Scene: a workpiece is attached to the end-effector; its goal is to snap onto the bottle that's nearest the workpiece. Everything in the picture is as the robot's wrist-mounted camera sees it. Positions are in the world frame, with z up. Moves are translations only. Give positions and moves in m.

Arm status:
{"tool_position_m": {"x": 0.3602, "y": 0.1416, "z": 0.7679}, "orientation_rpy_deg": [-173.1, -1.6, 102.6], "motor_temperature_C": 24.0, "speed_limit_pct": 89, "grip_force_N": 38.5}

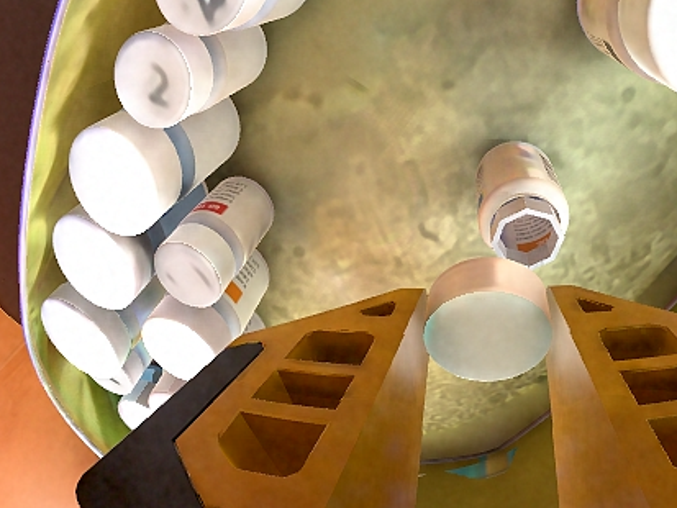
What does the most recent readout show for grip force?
38.5 N
